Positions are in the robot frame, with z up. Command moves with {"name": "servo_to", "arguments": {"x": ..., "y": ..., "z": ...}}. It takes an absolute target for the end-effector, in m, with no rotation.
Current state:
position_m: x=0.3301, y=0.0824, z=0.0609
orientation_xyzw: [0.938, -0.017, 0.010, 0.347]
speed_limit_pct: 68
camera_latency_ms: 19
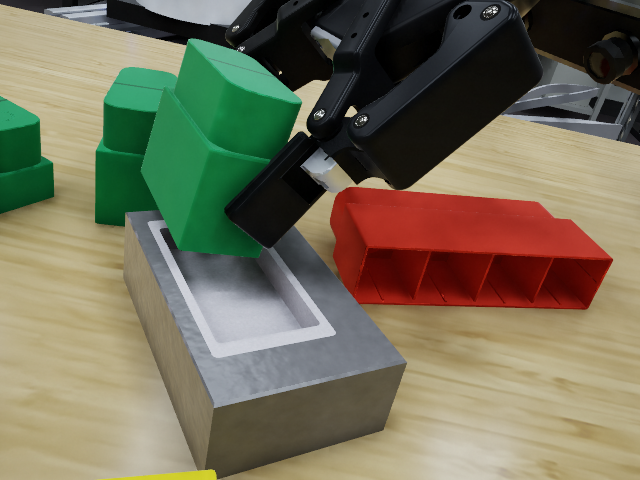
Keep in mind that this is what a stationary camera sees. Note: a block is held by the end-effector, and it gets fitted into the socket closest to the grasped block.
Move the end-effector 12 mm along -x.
{"name": "servo_to", "arguments": {"x": 0.3181, "y": 0.0824, "z": 0.0609}}
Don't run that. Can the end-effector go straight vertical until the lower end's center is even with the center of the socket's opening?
{"name": "servo_to", "arguments": {"x": 0.3301, "y": 0.0824, "z": 0.0545}}
